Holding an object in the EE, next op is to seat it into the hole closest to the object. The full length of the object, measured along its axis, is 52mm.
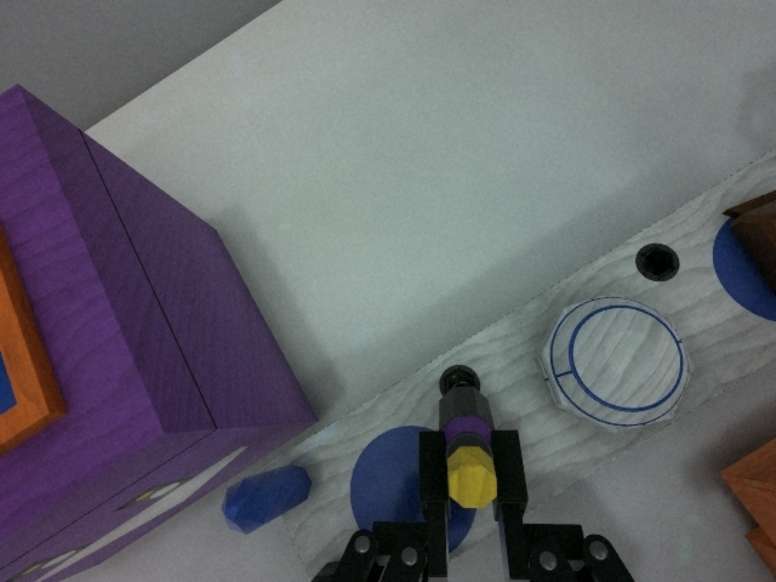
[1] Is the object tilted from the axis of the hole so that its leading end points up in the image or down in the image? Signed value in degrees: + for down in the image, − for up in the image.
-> -25.1
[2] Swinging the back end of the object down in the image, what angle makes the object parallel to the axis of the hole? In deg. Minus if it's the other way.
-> -25.1
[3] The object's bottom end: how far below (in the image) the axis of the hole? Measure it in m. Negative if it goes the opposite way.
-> 0.002
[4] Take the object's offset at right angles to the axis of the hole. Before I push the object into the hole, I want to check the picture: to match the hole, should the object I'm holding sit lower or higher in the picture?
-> higher
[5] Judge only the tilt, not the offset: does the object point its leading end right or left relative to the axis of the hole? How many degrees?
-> left, 1.3 degrees
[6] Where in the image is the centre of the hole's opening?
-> (459, 385)
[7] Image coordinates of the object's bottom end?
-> (461, 390)
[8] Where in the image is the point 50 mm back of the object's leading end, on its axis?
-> (472, 483)
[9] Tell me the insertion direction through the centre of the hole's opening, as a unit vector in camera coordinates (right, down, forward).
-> [0.15, 0.25, 0.96]
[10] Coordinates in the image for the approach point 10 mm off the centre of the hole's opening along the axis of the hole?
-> (459, 383)
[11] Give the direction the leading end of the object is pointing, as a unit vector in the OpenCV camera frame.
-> [0.12, -0.18, 0.98]
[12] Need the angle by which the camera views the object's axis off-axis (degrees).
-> 22.8 degrees
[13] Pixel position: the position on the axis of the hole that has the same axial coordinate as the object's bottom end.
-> (459, 383)
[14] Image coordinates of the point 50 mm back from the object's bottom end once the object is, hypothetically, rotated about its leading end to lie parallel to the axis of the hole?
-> (462, 380)
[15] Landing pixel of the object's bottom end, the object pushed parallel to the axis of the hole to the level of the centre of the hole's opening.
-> (461, 391)
